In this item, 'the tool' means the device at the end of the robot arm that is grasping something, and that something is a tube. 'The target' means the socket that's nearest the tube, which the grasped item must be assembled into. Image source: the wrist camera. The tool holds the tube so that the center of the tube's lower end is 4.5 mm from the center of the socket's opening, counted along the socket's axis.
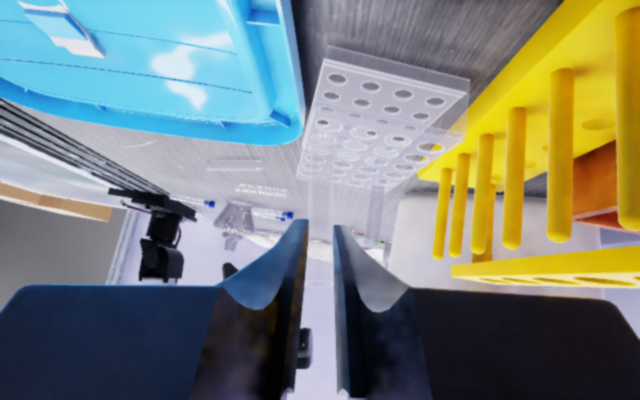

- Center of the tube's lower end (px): (322, 132)
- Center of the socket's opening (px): (329, 126)
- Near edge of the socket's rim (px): (330, 120)
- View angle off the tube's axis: 51°
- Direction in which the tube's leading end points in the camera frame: [0.02, -0.88, 0.47]
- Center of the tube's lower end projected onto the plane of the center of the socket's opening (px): (324, 124)
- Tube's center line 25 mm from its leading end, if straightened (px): (314, 178)
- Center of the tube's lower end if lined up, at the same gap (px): (327, 134)
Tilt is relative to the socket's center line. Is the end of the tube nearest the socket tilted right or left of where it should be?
left
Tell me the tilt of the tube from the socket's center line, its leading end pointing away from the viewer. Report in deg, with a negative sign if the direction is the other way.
16
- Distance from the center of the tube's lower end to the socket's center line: 3 mm
